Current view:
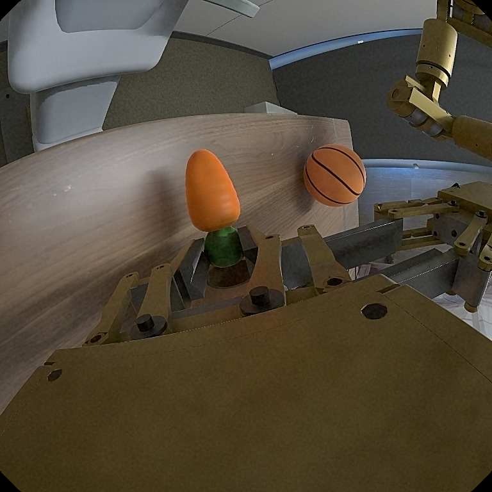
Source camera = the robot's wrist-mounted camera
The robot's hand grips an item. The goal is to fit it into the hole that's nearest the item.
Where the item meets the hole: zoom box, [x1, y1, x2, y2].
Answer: [140, 140, 340, 340]
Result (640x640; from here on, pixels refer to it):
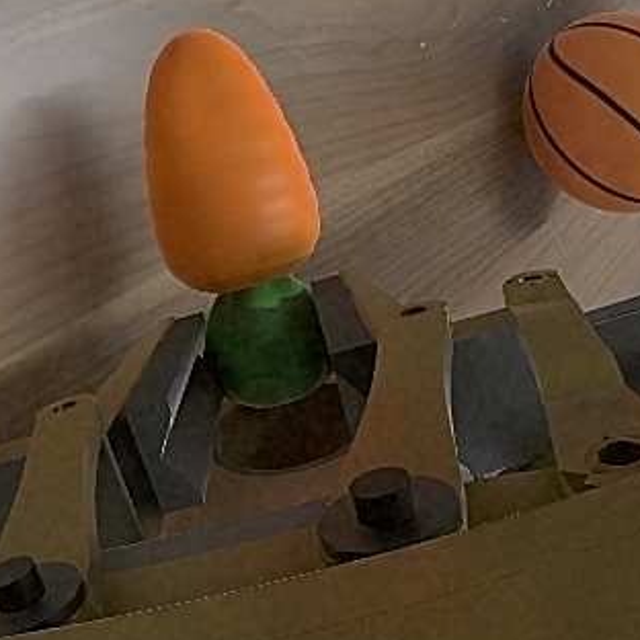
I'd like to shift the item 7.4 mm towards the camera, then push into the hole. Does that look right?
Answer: Not yet. Tilt the item's rear end 13 degrees towards the camera, pivoting on its leading end. Then make that move, and guide it straight in.
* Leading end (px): (285, 400)
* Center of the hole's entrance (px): (293, 422)
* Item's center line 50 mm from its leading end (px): (232, 205)
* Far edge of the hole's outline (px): (283, 388)
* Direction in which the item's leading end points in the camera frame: [0.24, 0.95, 0.18]
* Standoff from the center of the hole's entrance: 2.8 mm
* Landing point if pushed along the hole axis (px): (287, 409)
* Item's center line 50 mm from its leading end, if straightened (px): (232, 209)
